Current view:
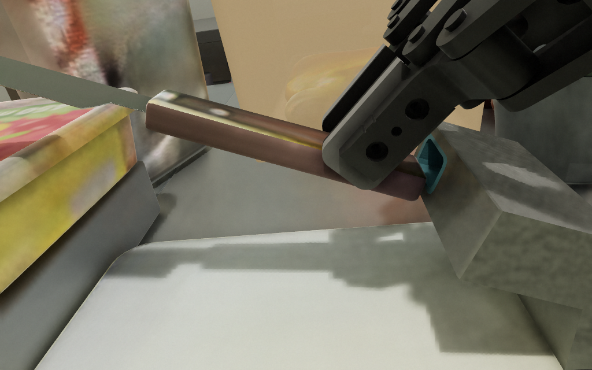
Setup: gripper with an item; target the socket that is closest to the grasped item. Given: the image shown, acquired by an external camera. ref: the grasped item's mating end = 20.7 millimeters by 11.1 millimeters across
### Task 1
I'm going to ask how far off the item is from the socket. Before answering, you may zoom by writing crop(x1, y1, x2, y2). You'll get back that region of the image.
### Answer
crop(220, 30, 480, 290)
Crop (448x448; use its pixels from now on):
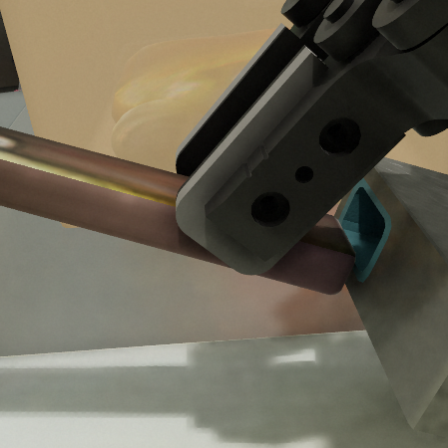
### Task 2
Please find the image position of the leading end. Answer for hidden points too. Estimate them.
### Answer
(340, 256)
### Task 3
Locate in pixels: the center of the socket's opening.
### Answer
(361, 227)
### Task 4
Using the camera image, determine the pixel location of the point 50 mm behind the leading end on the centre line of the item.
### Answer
(113, 194)
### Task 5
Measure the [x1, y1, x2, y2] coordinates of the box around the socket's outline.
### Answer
[338, 182, 388, 276]
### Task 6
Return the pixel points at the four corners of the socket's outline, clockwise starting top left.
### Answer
(360, 182), (388, 224), (361, 276), (338, 229)
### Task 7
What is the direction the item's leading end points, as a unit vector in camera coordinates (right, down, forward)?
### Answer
[0.96, 0.25, 0.08]
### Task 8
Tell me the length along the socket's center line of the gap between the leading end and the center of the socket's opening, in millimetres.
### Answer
1.4 mm
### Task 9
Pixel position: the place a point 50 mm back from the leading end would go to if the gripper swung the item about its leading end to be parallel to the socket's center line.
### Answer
(113, 196)
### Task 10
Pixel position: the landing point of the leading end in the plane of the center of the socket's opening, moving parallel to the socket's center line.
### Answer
(346, 257)
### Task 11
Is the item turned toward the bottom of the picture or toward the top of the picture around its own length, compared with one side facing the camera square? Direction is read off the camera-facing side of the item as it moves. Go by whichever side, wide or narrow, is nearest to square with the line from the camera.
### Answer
down
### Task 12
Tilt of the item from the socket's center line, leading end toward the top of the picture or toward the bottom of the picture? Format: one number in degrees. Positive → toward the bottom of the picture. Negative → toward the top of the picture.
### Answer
0
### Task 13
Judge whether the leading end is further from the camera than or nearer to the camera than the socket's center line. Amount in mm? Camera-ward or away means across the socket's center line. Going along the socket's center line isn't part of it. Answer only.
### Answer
further, 2.5 mm
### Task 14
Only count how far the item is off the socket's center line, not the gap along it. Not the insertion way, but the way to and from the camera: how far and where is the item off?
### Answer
2.5 mm too far from the camera
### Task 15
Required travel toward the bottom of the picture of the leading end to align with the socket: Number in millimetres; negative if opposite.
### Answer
-6.9
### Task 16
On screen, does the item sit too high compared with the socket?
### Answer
No
